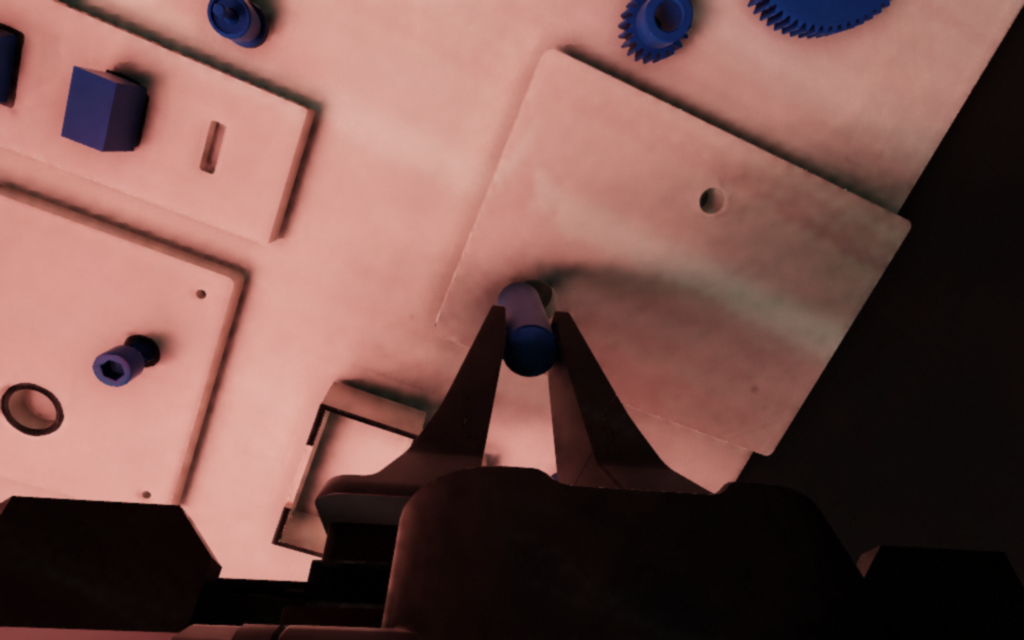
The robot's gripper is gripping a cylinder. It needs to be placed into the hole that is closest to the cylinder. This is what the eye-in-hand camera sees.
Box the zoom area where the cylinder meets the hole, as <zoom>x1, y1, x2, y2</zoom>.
<zoom>450, 240, 590, 380</zoom>
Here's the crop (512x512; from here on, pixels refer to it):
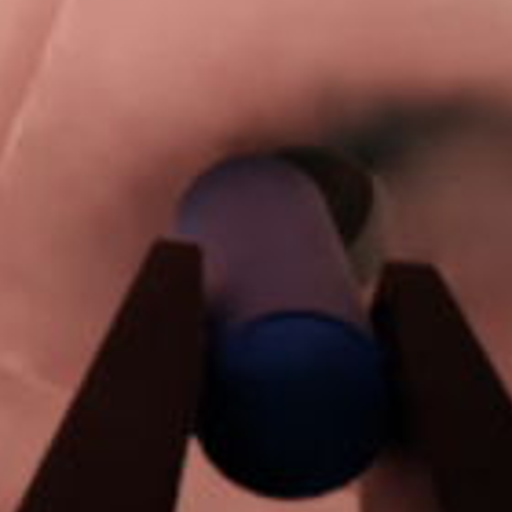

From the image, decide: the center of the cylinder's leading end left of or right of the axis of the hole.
left

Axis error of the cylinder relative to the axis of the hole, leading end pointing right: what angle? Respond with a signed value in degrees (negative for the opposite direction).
+0.8

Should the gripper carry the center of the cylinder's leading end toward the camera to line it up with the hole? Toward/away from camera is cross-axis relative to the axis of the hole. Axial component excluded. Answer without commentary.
no

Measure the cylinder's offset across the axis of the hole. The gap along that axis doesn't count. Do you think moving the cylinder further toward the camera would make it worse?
Yes
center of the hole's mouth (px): (307, 229)
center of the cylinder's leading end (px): (251, 229)
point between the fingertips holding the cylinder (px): (268, 286)
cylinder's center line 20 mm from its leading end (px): (266, 291)
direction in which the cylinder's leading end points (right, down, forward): [-0.06, -0.31, 0.95]
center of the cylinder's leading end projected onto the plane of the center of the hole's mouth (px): (250, 225)
